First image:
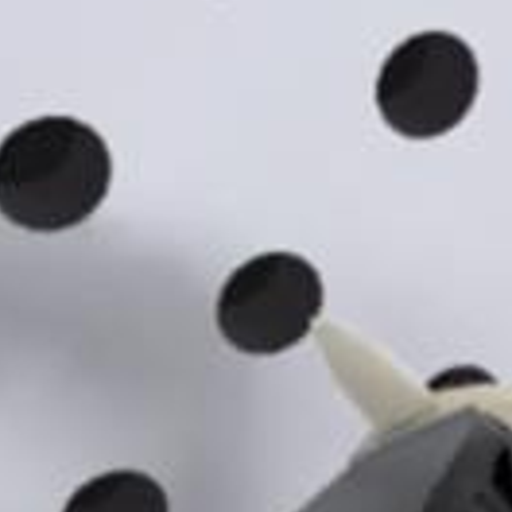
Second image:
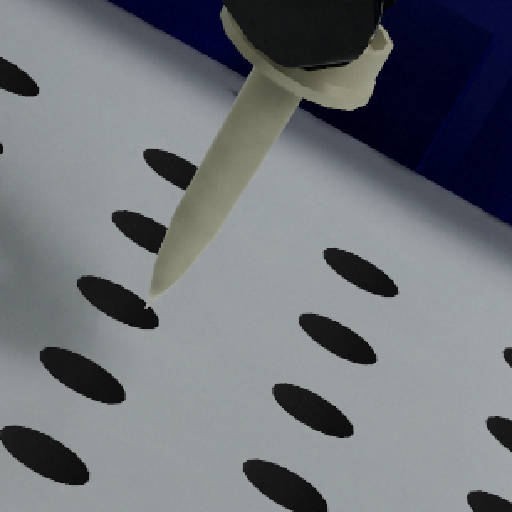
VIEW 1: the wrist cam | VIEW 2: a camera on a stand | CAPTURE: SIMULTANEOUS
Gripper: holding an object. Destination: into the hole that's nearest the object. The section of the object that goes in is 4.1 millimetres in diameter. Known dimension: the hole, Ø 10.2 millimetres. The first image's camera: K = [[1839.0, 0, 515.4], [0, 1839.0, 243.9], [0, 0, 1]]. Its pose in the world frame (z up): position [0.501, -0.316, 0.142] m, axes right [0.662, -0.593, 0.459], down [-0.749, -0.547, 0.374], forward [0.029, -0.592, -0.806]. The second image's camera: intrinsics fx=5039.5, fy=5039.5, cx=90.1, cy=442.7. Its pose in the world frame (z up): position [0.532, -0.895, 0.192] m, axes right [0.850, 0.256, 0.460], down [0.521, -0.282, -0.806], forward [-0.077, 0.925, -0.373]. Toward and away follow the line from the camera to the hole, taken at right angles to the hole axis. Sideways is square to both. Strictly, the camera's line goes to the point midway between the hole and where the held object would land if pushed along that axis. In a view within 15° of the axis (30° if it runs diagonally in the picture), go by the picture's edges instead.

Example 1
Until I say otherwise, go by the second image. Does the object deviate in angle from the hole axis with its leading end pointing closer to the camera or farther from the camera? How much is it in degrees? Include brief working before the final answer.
If it were straight, the object would be seen about 70° from end-on
It's seen about 69° from end-on
Its back end leans 70 - 69 = 1° closer to the camera, so its leading end points farther from the camera
Answer: Farther, 1°
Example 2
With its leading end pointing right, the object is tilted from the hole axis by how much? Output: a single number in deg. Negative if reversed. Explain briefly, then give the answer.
Leading end at (144, 309)
30 mm back along its center line: (283, 73)
If it were straight, that would be at (280, 70)
The difference has a component of 3.6 px right
At about 9.76 px/mm, that's 3.6 / 9.76 = 0.4 mm
Its back end leans asin(0.4 / 30) = 1° that way, so its leading end points left
Answer: -1
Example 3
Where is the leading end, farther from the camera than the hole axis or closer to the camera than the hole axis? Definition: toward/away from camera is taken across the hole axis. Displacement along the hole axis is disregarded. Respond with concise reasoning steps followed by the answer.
The second image: leading end at (144, 309), hole at (82, 375)
The first image: leading end at (309, 316), hole at (270, 303)
Let g be the gap along the axis, d the offset away from the second image's camera, and s the offset to the right in the second image
s ≈ 2.3 mm
In the second image it looks 9.2 mm out along the axis: 0.93 g + 0.36 d = 9.2
In the first image it looks 3.0 mm out along the axis: 0.53 g - 0.82 d - 0.21 s = 3.0
Solving: g = 9.2 mm, d = 1.7 mm
Answer: Farther
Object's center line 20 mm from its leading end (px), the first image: (408, 420)
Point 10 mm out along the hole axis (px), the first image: (311, 350)
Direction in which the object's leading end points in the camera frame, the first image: [-0.47, -0.37, 0.80]
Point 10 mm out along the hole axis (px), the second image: (126, 297)
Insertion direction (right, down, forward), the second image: [-0.46, 0.81, 0.37]
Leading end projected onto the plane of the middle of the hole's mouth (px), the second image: (104, 380)
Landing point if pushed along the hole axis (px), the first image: (271, 274)
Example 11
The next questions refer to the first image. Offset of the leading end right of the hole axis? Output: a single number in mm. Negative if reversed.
+1.8
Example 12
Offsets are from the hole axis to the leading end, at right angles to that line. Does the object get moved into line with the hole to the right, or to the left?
left
